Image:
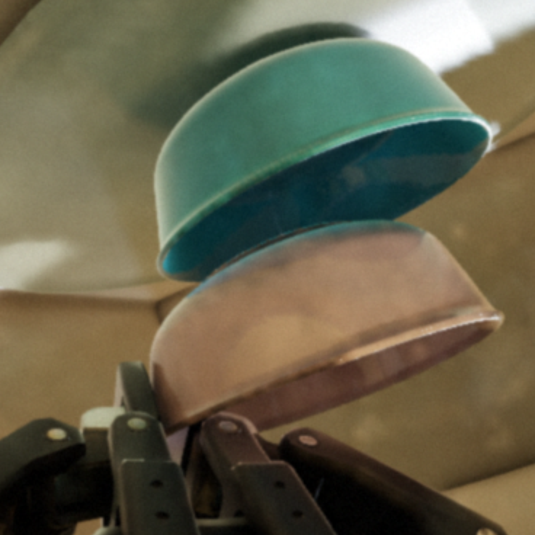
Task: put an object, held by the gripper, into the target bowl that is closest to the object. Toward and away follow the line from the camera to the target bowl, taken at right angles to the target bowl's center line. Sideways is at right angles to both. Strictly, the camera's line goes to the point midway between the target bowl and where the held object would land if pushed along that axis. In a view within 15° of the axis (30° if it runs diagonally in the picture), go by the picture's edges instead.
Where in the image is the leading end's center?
(284, 273)
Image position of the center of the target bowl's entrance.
(330, 212)
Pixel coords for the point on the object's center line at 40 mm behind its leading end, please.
(329, 393)
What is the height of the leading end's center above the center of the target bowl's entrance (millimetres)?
12 mm
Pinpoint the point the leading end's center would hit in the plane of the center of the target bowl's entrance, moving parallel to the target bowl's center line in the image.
(270, 239)
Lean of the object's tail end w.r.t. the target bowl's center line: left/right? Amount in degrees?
right, 1.4 degrees
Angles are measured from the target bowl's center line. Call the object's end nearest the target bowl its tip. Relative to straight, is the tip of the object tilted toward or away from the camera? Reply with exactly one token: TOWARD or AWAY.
AWAY
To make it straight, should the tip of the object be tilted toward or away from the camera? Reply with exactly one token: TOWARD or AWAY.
TOWARD
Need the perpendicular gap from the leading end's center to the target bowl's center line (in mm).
22 mm
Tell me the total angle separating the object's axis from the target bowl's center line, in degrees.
8.7 degrees
